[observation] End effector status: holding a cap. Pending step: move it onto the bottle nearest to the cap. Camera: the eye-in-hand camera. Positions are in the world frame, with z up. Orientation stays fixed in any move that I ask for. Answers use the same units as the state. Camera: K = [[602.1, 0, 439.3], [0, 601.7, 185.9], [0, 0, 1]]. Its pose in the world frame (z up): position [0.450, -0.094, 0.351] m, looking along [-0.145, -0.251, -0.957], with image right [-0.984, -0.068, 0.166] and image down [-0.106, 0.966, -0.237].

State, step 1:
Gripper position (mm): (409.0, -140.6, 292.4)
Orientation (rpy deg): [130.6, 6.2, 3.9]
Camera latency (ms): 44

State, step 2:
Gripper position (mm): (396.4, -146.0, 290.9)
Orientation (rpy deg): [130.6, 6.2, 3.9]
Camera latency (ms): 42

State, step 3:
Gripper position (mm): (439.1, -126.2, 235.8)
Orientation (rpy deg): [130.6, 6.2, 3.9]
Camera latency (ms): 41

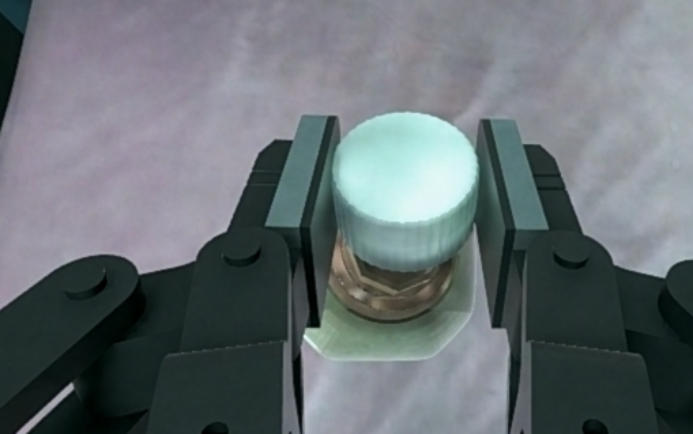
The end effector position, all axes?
(439.1, -126.2, 235.8)
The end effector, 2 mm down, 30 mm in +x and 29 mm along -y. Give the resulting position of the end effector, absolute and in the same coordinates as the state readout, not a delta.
(469.1, -155.2, 233.8)
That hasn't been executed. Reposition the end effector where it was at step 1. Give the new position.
(409.0, -140.6, 292.4)
